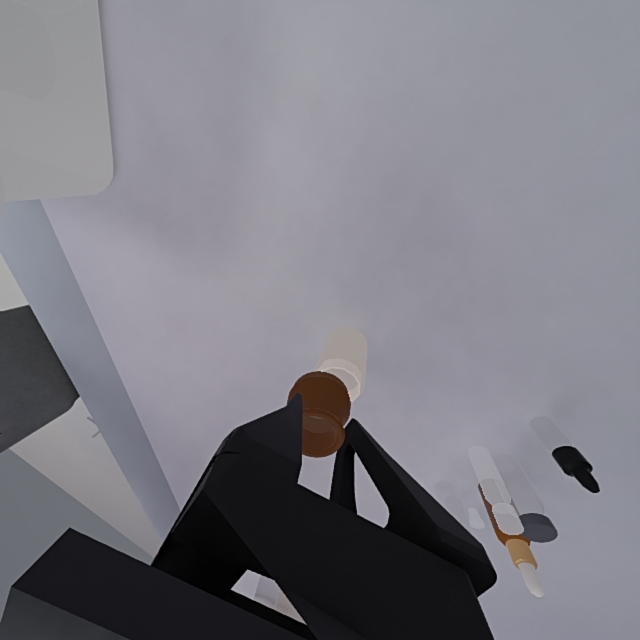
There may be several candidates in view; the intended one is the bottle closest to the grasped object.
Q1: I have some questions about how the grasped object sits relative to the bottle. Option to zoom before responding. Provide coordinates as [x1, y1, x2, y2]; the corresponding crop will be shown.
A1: [260, 320, 390, 450]
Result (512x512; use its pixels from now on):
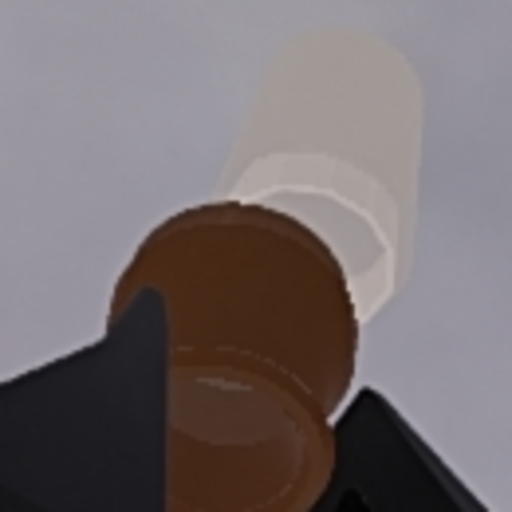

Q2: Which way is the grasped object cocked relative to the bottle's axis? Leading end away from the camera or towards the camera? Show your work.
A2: If it were straight, the grasped object would be seen about 43° from end-on
It's seen about 38° from end-on
Its back end leans 43 - 38 = 5° towards the camera, so its leading end points away from the camera
Answer: away

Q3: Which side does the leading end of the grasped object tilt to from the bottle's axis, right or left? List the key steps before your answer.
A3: Leading end at [236, 299]
30 mm back along its center line: [216, 434]
If it were straight, that would be at [192, 442]
The difference has a component of 21.4 px right
At about 7.09 px/mm, that's 21.4 / 7.09 = 3.0 mm
Its back end leans asin(3.0 / 30) = 6° that way, so its leading end points left
Answer: left

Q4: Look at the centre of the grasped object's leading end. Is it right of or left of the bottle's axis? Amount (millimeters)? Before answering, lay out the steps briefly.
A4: Leading end at [236, 299], bottle at [303, 261]
Gap along the axis ≈ 18.1 mm
Pushed straight on, it lands at [257, 234]
Its miss has a component of 51.3 px left
Scale that way ≈ 5.32 px/mm
Offset = 51.3 / 5.32 = 9.6 mm
Answer: 9.6 mm left
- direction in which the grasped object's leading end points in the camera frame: [0.10, -0.33, 0.94]
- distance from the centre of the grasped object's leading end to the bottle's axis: 10.1 mm
